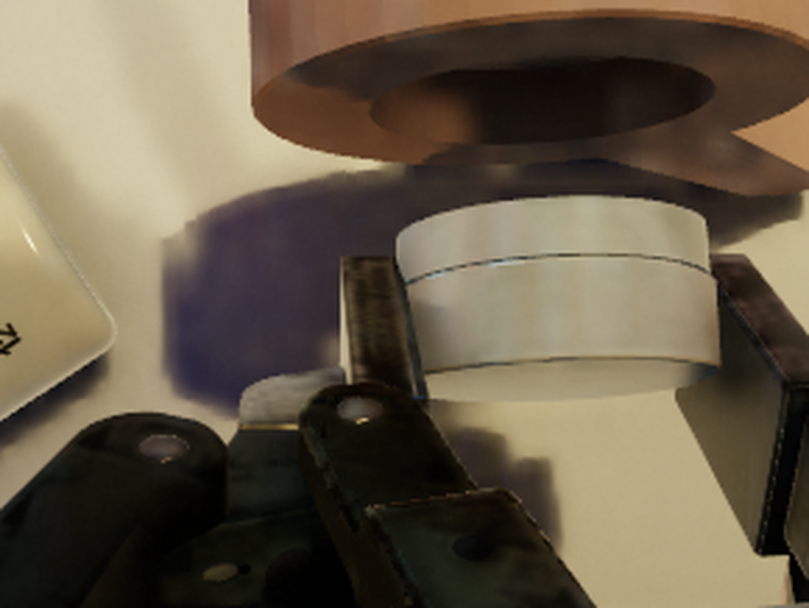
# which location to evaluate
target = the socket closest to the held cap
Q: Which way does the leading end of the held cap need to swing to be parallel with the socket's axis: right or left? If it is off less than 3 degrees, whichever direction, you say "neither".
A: neither
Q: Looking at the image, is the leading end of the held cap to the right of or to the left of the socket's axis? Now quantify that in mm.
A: 0.1 mm left
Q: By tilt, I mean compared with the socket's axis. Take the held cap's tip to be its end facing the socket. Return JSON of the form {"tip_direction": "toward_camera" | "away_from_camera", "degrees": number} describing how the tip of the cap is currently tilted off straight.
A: {"tip_direction": "away_from_camera", "degrees": 4.7}
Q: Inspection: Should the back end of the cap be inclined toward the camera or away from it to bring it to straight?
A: The back end should be inclined 4.7° away from the camera.
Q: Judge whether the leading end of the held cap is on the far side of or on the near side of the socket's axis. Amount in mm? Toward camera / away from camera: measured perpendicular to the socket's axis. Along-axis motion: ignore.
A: 0.1 mm to the far side
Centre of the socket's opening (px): (542, 105)
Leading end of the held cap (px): (551, 237)
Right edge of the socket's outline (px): (714, 93)
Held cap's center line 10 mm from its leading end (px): (555, 318)
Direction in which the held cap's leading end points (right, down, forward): [-0.01, -0.97, 0.24]
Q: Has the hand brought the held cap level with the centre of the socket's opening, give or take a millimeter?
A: No
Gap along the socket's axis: 16.4 mm
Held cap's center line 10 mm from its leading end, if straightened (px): (556, 319)
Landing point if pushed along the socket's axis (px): (541, 105)
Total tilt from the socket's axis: 4.8 degrees
